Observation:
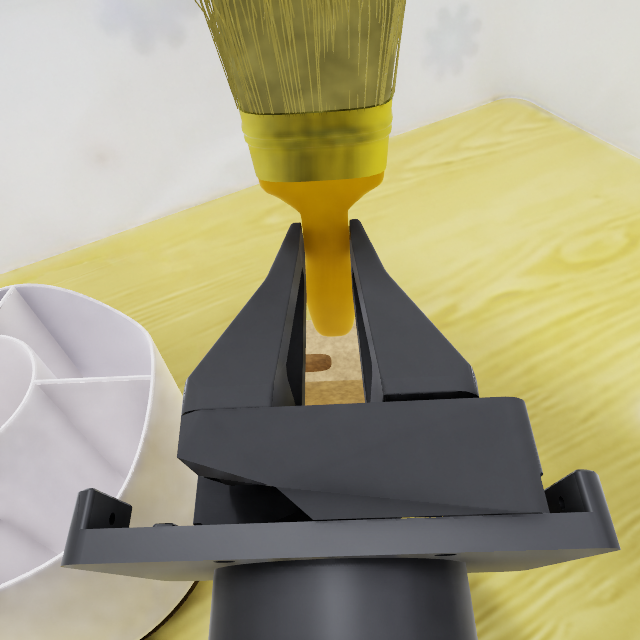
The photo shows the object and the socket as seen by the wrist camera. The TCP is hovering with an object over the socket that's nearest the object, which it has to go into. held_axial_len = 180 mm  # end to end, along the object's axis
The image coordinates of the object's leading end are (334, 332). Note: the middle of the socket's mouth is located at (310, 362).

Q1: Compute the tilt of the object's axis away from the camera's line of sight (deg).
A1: 24 deg
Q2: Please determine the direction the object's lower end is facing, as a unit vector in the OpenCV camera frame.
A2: [0.06, 0.42, 0.90]
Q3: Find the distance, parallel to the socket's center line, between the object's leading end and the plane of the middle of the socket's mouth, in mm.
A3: 23.2 mm
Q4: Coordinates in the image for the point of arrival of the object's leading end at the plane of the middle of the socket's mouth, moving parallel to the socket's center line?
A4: (336, 360)
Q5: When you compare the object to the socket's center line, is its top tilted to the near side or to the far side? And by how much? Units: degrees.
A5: Near side, 16 deg
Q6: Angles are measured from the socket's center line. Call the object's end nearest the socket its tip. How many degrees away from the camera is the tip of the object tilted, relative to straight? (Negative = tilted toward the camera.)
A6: 16°
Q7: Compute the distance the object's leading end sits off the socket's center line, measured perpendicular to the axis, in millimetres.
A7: 14.0 mm
